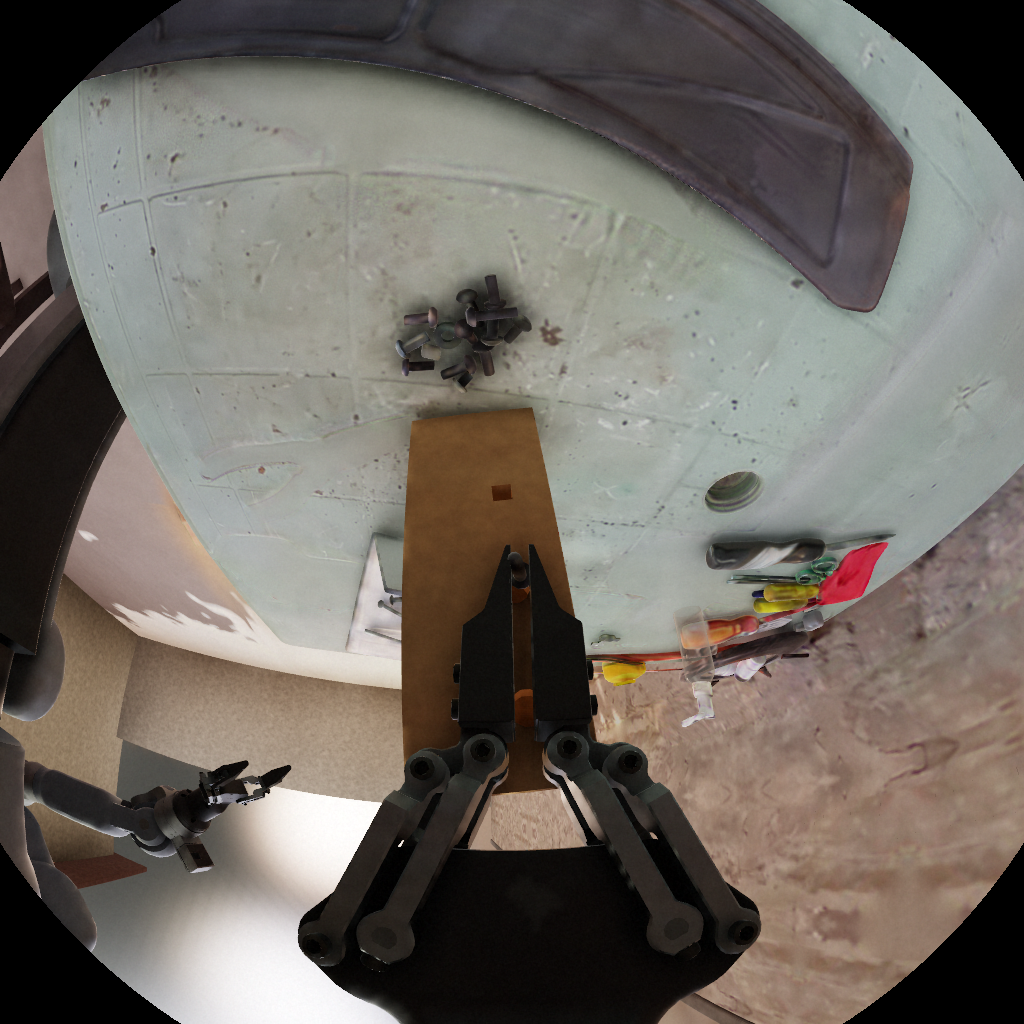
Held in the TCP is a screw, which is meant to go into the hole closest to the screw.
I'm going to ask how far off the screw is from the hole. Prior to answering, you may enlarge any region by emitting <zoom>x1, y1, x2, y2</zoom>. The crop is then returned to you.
<zoom>460, 520, 580, 640</zoom>
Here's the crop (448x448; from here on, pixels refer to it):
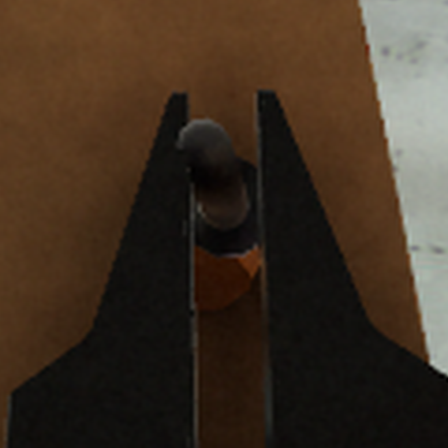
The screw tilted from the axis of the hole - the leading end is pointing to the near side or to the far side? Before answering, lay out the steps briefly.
Leading end at [225, 211]
10 mm back along its center line: [222, 182]
If it were straight, that would be at [222, 158]
The difference has a component of 22.9 px to the near side
At about 10.22 px/mm, that's 22.9 / 10.22 = 2.2 mm
Its back end leans asin(2.2 / 10) = 13° that way, so its leading end points to the far side
Final answer: far side
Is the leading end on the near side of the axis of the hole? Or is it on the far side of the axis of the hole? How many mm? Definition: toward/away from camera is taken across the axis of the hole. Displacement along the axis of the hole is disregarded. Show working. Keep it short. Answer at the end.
Leading end at [225, 211], hole at [198, 251]
Gap along the axis ≈ 4.1 mm
Pushed straight in, it lands at [226, 231]
Its miss has a component of 18.2 px to the far side
Scale that way ≈ 9.57 px/mm
Offset = 18.2 / 9.57 = 1.9 mm
Final answer: 1.9 mm to the far side
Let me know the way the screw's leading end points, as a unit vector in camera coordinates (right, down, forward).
[0.04, 0.39, 0.92]
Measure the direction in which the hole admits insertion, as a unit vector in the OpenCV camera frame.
[0.04, 0.59, 0.81]
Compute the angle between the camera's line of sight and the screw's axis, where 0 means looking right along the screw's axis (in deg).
14
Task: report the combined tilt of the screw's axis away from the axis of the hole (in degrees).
13
